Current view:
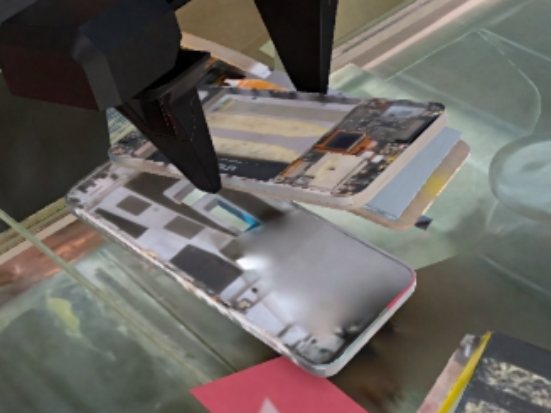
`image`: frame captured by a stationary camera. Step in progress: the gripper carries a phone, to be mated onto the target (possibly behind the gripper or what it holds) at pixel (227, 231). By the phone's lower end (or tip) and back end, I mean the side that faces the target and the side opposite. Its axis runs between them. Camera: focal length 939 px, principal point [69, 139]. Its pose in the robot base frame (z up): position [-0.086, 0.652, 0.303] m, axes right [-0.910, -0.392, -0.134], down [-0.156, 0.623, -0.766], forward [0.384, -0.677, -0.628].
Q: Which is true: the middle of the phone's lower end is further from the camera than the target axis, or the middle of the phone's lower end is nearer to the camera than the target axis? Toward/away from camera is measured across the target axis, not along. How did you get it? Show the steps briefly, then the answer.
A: Lower end at [263, 143], target at [227, 231]
Gap along the axis ≈ 31.2 mm
Pushed straight on, it lands at [263, 196]
Its miss has a component of 35.0 px further from the camera
Scale that way ≈ 1.59 px/mm
Offset = 35.0 / 1.59 = 22.0 mm
Answer: further
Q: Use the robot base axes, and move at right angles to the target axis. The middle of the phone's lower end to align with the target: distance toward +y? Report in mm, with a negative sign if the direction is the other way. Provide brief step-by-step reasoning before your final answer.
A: Move to the right ≈ -16.3 mm, along [-0.96, -0.27, 0.00]
Move further from the camera ≈ -22.0 mm, along [0.27, -0.96, 0.00]
y: -16.3 × -0.27 + -22.0 × -0.96 = 25.5 mm
Answer: 25.5
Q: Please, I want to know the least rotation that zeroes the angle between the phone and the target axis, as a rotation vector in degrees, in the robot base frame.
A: [-8, -18, 0]
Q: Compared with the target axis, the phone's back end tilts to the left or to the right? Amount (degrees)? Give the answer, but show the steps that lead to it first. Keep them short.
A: Lower end at [263, 143]
10 mm back along its center line: [257, 123]
If it were straight, that would be at [263, 125]
The difference has a component of 6.1 px to the left
At about 2.41 px/mm, that's 6.1 / 2.41 = 2.5 mm
Its back end leans asin(2.5 / 10) = 14° that way, so its lower end points to the right
Answer: left, 14°
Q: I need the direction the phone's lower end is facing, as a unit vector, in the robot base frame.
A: [-0.30, 0.13, -0.94]
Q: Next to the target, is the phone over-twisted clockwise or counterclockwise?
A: counterclockwise
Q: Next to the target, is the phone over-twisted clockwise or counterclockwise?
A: counterclockwise
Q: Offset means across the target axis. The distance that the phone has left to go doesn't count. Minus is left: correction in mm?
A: -16.3 mm
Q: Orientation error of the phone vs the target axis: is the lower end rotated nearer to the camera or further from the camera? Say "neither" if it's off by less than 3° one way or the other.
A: nearer
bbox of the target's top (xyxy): [55, 125, 428, 376]
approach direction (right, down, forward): [0.13, 0.77, 0.63]
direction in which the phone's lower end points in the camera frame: [0.35, 0.85, 0.39]
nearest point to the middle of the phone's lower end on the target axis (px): [225, 178]
